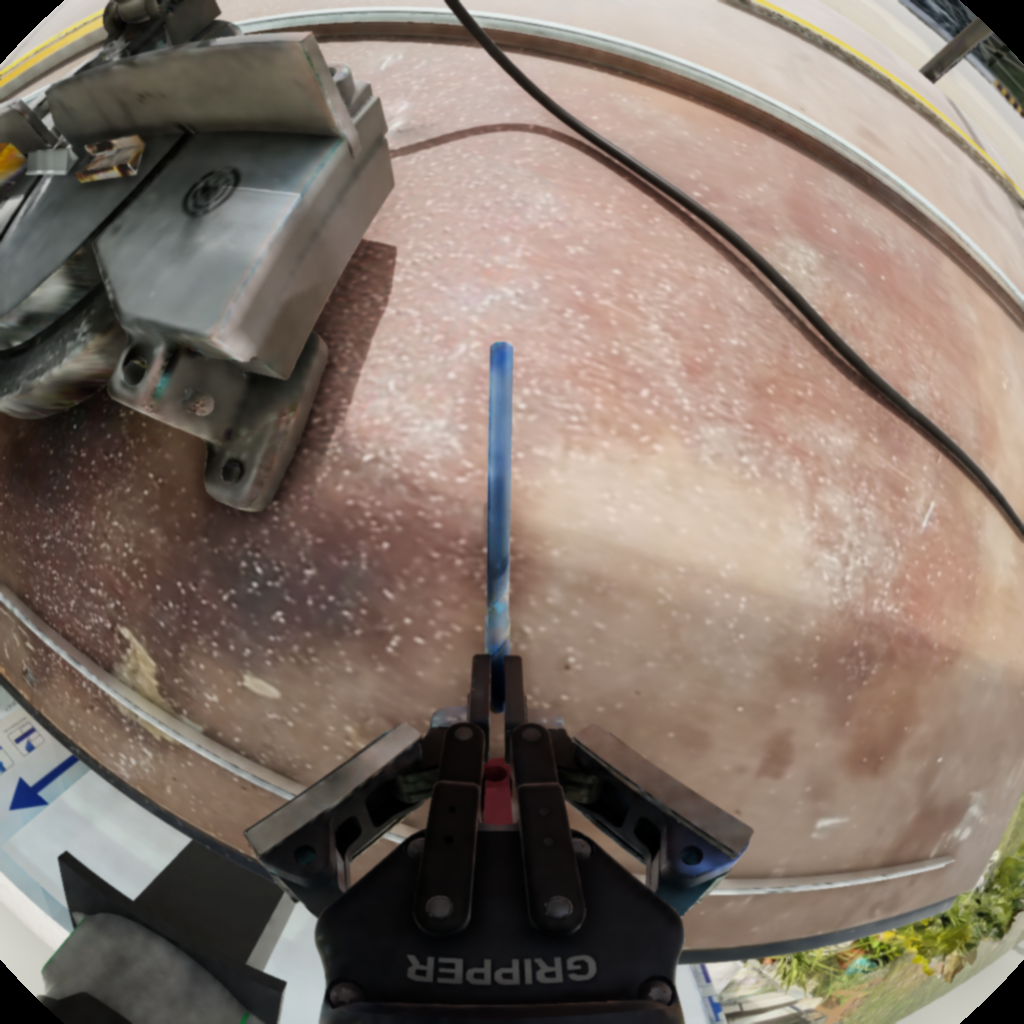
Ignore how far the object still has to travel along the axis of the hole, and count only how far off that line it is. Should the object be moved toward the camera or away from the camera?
toward the camera

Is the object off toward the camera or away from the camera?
away from the camera
